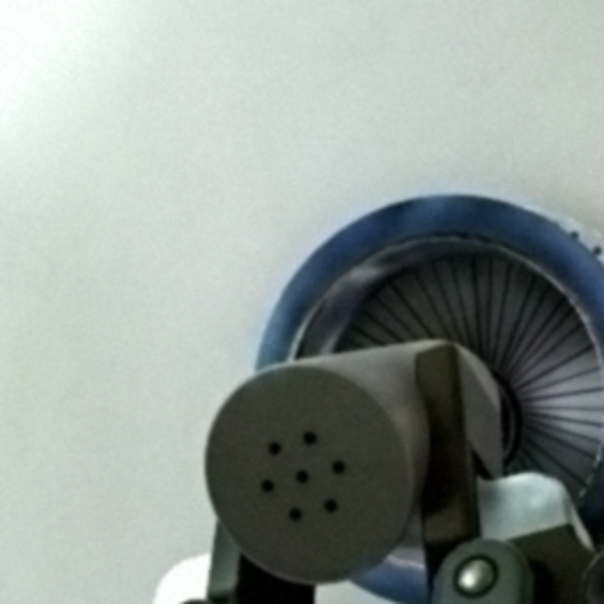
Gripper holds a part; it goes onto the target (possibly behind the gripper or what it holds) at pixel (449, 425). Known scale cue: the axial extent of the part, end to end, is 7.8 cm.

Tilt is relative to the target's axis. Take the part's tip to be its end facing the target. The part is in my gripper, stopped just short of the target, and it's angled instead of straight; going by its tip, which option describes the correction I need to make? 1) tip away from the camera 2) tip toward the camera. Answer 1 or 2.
2

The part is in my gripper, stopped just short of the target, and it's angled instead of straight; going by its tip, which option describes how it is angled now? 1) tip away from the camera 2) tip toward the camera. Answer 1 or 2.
1

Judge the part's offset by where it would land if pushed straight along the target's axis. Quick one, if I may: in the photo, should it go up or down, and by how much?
Down, 4.6 mm

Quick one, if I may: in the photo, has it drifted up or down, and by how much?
Up, 4.6 mm

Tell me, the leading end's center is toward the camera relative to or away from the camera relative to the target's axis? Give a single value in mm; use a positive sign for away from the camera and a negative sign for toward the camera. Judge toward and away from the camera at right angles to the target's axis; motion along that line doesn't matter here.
1.4

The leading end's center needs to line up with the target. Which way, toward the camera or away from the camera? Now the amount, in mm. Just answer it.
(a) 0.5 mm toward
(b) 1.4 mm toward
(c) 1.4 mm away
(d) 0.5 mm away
b

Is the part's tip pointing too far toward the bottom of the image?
No
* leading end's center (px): (433,407)
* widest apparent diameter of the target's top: 124 px
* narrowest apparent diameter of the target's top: 117 px
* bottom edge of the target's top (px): (455,487)
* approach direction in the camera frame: [0.34, 0.01, 0.94]
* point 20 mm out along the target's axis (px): (423,429)
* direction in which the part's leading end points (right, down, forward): [0.27, -0.10, 0.96]
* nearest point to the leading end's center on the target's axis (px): (441,427)
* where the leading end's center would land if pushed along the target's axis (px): (442,407)
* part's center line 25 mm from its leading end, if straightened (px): (396,410)
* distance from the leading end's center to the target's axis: 4.8 mm
